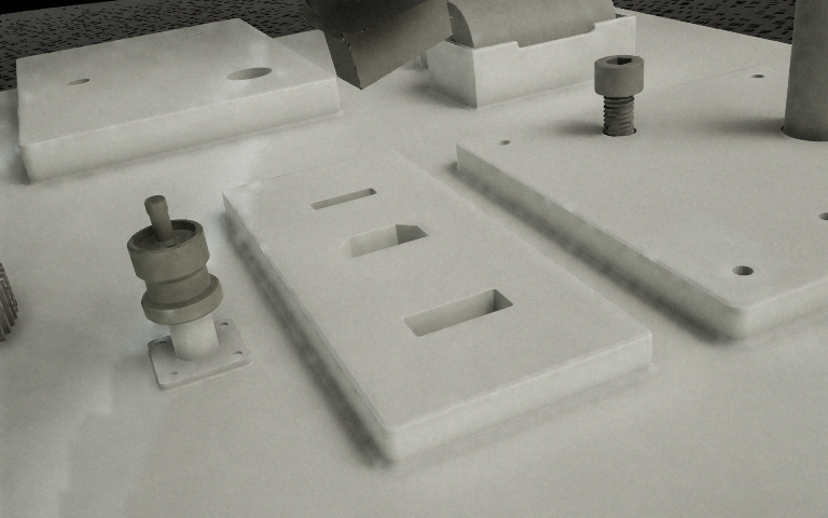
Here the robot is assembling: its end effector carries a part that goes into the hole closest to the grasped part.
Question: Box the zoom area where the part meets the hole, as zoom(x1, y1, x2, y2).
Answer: zoom(140, 0, 620, 480)
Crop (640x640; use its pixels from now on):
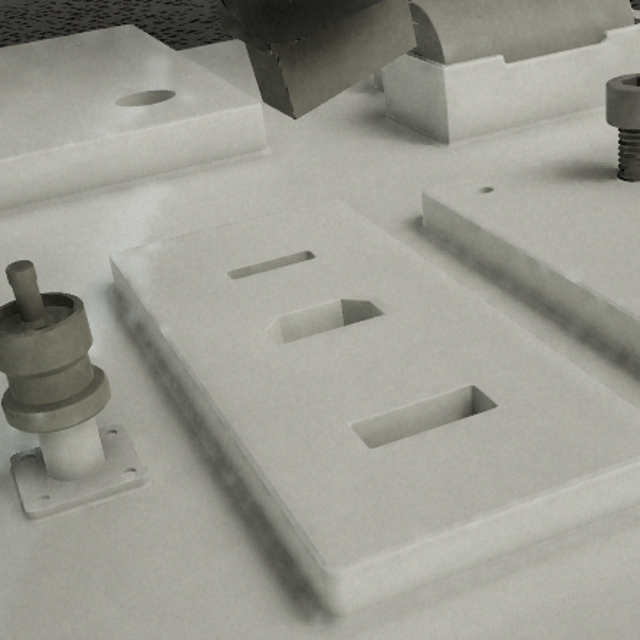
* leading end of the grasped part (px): (340, 73)
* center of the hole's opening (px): (423, 414)
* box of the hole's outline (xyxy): [347, 383, 498, 448]
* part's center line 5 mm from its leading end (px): (331, 35)
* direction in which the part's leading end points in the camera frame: [0.20, 0.70, 0.68]
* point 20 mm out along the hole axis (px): (410, 282)
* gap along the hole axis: 48 mm
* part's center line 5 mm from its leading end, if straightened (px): (335, 30)
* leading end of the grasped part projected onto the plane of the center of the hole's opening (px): (380, 420)
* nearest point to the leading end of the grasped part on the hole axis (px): (389, 67)
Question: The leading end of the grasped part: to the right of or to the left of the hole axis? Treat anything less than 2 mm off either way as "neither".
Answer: left
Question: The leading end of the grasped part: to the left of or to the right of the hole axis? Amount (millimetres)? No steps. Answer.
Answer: left, 6 mm
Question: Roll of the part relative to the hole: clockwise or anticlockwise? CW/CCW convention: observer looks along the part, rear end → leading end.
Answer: anticlockwise
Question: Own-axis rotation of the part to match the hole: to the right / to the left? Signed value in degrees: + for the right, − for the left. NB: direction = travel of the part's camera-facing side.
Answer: -12
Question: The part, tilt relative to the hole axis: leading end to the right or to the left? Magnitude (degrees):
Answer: right, 6°
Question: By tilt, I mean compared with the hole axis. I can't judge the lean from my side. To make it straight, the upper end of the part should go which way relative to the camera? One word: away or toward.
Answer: away
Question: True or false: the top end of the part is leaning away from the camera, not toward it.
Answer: False
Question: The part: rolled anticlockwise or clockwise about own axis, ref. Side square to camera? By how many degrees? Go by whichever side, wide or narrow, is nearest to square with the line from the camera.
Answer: anticlockwise, 31°
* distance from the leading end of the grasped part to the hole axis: 6 mm
